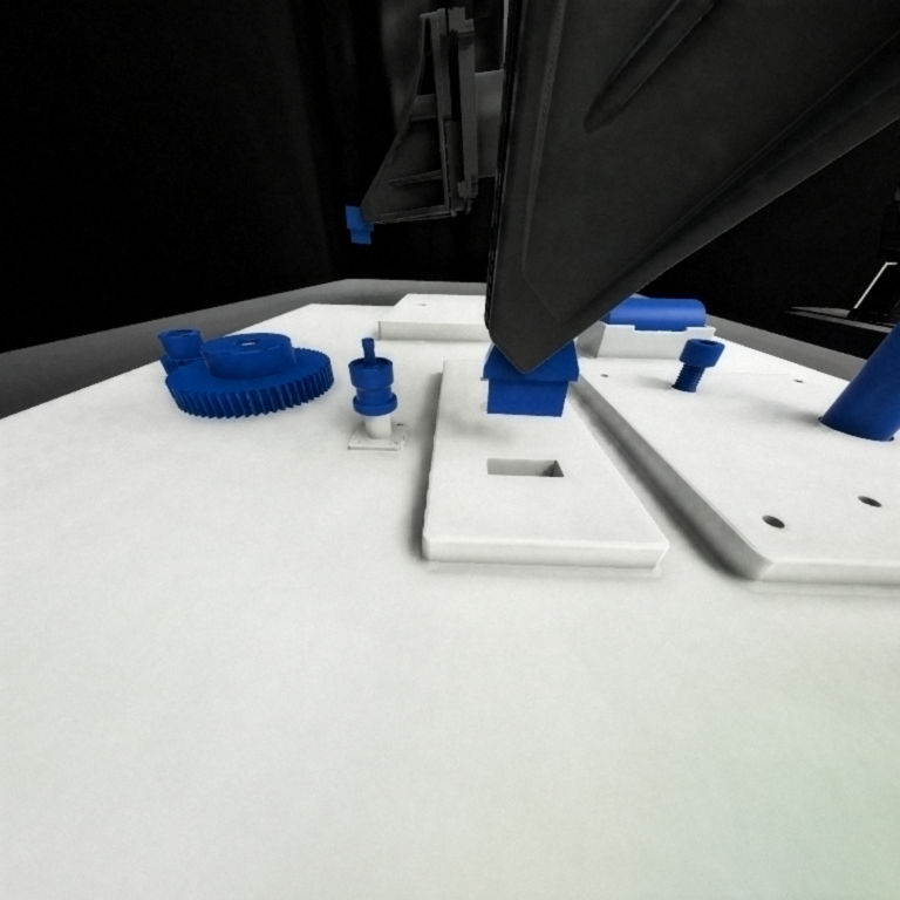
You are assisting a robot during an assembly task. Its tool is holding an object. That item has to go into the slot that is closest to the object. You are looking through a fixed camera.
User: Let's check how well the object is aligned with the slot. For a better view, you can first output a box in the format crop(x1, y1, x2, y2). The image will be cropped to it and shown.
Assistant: crop(440, 360, 610, 530)
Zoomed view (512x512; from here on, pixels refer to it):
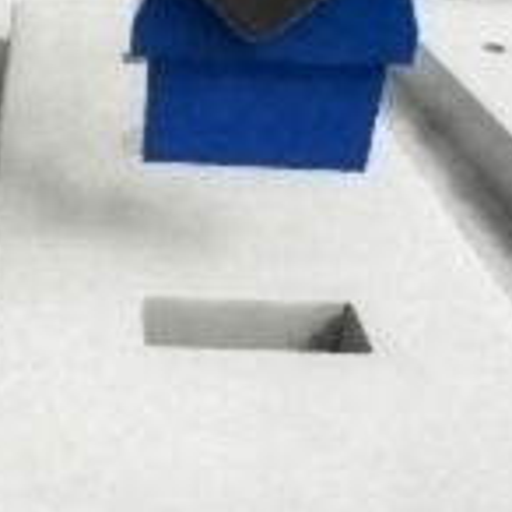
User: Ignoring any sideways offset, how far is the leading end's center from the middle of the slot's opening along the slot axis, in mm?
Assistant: 13.8 mm
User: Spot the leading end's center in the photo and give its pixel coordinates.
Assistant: (249, 149)
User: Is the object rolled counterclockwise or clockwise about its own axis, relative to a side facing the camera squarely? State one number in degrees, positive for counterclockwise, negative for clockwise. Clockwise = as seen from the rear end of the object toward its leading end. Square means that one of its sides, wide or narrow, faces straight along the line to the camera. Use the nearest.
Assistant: +6
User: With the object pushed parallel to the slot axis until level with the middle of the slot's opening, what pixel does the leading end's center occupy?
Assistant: (226, 283)
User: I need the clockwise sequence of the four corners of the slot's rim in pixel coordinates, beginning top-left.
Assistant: (137, 293), (350, 300), (374, 352), (144, 345)
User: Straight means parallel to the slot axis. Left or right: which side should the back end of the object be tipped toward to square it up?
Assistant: Right
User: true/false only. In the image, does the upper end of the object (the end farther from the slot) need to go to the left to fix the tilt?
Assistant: false
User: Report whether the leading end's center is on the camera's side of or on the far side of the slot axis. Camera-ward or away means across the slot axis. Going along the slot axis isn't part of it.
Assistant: Far side
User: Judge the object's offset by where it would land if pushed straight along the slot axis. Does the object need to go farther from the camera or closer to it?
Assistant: Closer to the camera, by 5.2 mm.
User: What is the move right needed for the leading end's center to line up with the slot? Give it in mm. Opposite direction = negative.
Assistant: +2.8
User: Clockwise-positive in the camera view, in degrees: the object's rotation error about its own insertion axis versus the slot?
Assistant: 7°
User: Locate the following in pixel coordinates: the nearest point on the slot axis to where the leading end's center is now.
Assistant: (279, 182)
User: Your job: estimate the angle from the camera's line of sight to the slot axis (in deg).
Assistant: 55
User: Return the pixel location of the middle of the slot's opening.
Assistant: (251, 322)
